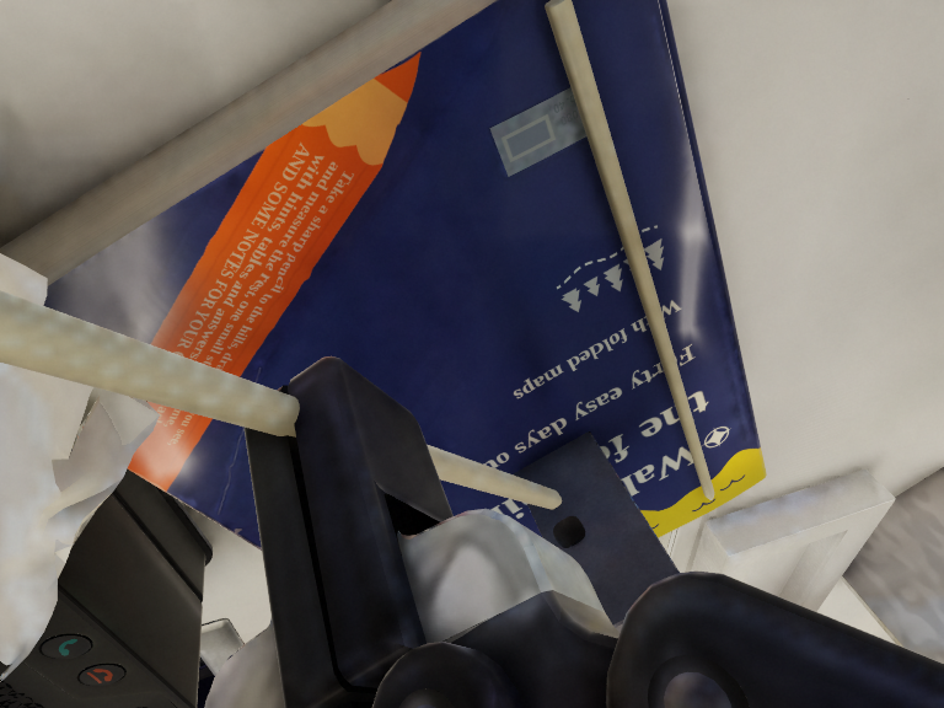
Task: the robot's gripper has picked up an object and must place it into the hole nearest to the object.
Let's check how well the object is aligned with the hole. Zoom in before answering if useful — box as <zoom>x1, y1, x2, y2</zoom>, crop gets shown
<zoom>500, 440, 640, 580</zoom>
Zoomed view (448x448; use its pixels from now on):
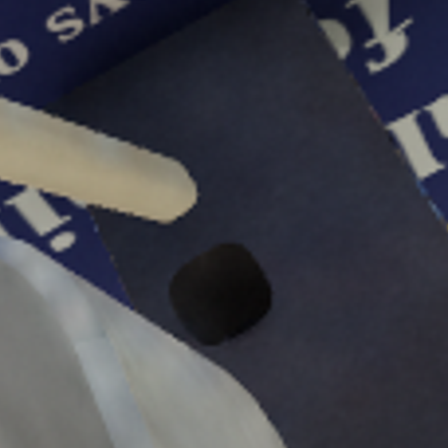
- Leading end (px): (168, 190)
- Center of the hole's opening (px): (220, 293)
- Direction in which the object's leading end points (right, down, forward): [0.36, 0.29, 0.89]
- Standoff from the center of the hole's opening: 0.020 m
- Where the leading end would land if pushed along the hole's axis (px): (230, 281)
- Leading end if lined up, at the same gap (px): (157, 203)
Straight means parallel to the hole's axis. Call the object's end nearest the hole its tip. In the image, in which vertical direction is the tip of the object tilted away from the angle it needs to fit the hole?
Up
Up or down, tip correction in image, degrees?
Down 23°
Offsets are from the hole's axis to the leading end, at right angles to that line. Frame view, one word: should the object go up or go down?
down
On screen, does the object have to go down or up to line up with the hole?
Down
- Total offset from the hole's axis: 0.002 m
